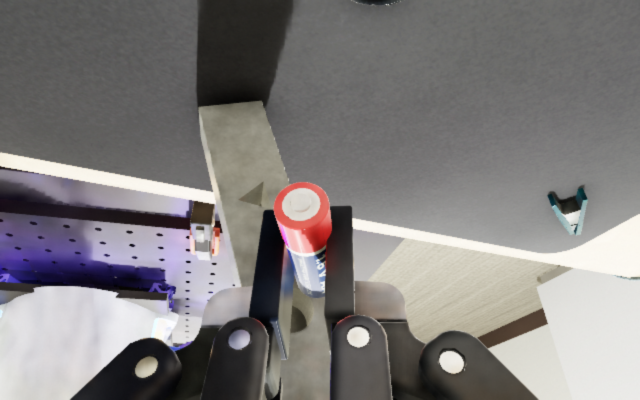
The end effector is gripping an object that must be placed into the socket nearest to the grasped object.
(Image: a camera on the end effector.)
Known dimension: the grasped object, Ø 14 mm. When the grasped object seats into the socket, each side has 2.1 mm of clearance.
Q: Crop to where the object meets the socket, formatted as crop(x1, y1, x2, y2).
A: crop(230, 150, 440, 360)
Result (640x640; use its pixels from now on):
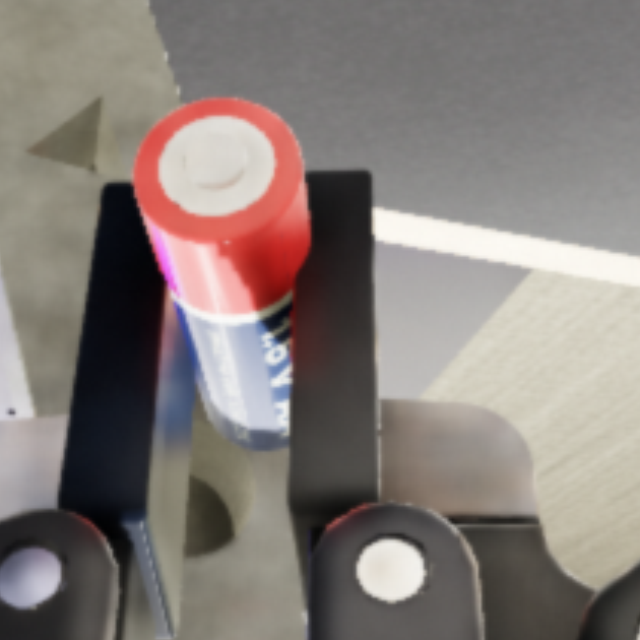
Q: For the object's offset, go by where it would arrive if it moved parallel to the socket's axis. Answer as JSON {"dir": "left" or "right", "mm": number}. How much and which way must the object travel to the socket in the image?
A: {"dir": "left", "mm": 5}
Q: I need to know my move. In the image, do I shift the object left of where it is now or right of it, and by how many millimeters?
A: Left of it, 5 mm
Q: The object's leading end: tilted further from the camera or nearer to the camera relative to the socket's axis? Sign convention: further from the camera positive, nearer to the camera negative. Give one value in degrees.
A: 6
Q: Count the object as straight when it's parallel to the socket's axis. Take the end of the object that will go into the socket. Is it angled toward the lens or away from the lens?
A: Away from the lens
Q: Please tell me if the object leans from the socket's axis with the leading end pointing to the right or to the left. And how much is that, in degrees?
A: Right, 13°
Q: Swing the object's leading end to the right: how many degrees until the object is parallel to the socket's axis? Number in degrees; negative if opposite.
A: -13
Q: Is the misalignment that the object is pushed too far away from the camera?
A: Yes
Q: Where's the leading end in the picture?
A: (266, 394)
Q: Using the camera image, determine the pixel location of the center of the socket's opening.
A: (185, 486)
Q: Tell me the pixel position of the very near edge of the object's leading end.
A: (247, 452)
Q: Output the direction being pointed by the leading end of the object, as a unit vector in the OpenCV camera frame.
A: [0.08, 0.53, 0.84]
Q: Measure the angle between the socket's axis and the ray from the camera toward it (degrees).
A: 21°
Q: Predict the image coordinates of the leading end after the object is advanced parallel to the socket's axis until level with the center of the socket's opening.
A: (233, 476)
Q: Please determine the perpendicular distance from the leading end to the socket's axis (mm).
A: 6 mm
